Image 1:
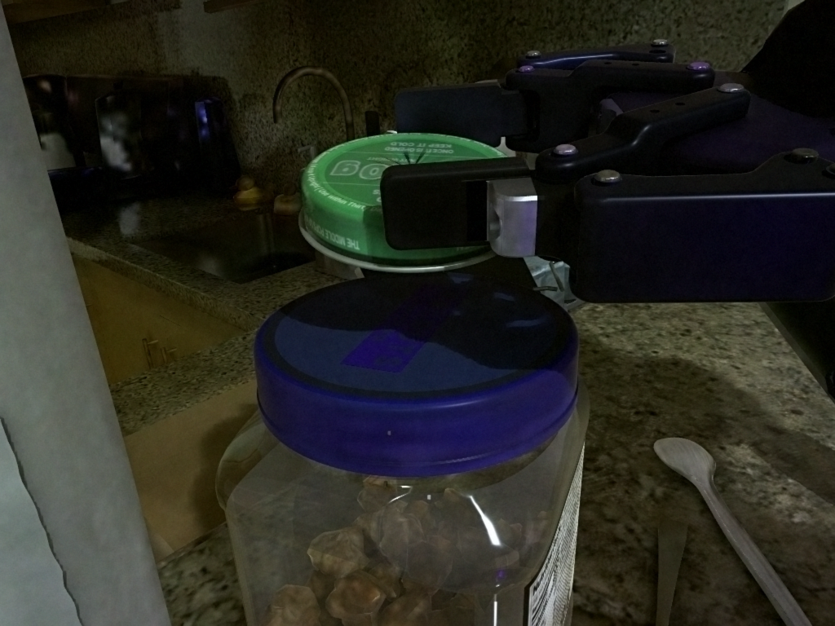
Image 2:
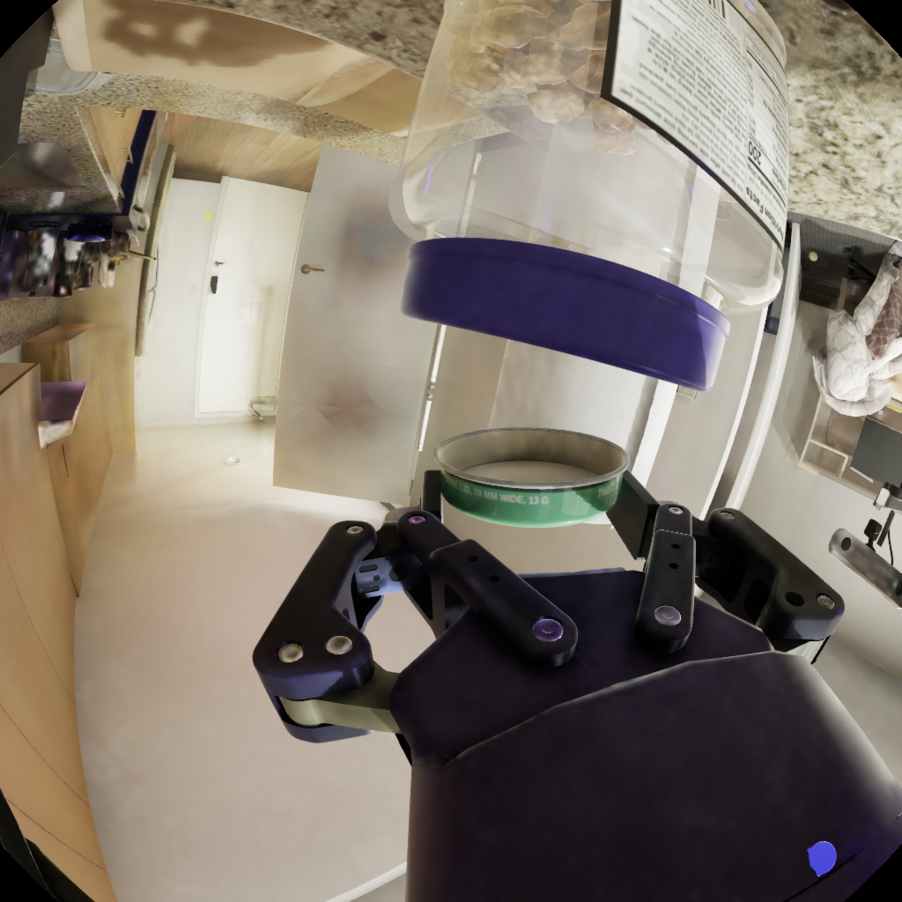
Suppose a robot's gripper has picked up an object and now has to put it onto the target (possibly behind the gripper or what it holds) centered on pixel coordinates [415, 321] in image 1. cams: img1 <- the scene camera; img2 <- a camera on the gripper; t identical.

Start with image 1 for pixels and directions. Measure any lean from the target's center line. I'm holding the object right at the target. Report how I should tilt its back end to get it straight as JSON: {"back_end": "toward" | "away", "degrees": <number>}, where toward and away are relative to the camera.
{"back_end": "away", "degrees": 13}

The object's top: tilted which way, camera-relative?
Toward the camera.

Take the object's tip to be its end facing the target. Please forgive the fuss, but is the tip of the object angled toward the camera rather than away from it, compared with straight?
No
